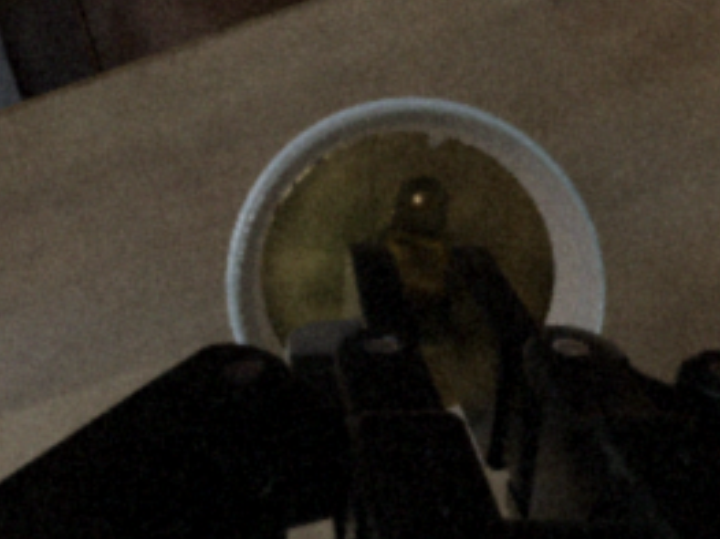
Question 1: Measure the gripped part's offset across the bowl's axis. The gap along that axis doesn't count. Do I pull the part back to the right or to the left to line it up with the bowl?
right

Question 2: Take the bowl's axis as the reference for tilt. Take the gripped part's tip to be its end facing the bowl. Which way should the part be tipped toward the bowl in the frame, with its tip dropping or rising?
dropping

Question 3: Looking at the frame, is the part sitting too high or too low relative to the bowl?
Too high
